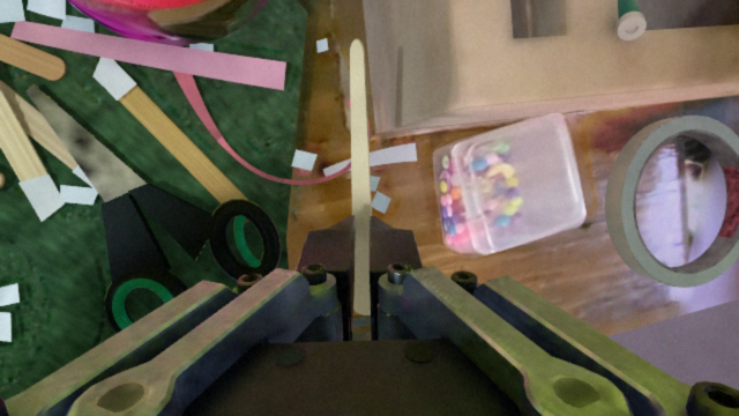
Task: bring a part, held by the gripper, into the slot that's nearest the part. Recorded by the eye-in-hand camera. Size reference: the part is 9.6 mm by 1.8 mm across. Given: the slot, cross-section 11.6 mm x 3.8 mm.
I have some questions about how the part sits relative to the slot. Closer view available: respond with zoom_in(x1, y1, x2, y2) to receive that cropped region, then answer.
zoom_in(300, 240, 420, 360)
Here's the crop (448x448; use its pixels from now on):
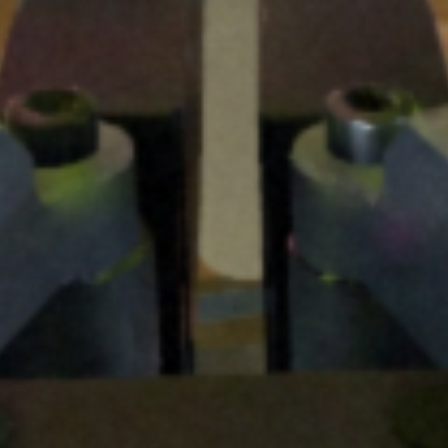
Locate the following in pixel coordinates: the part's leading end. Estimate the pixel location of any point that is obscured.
(241, 275)
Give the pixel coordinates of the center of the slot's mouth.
(241, 303)
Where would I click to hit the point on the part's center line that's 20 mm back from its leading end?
(237, 142)
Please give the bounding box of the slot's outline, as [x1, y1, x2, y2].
[191, 285, 292, 321]
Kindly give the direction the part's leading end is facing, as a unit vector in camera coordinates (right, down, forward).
[0.02, 0.85, 0.52]
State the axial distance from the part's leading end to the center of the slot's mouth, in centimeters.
0.8
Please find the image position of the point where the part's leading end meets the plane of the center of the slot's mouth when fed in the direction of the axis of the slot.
(241, 319)
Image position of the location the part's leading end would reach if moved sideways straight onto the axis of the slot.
(241, 259)
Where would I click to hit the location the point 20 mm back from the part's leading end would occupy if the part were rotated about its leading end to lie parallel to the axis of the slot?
(241, 149)
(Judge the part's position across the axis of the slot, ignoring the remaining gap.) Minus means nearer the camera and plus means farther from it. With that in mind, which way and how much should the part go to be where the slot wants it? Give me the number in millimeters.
+2 mm
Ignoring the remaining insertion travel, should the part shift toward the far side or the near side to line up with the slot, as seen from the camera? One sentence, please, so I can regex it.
It should shift toward the far side.
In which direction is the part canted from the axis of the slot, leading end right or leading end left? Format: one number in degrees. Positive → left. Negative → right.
-1.2
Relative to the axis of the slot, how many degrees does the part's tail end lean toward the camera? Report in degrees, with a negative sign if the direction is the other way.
-3.1
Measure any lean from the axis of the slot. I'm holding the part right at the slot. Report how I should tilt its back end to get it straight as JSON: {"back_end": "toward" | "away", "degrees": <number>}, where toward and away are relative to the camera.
{"back_end": "toward", "degrees": 3.1}
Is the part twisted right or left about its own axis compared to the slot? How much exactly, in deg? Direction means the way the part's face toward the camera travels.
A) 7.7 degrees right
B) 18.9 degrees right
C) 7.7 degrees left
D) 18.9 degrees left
D
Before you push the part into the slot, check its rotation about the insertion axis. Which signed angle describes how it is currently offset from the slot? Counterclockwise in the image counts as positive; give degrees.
-18.9°
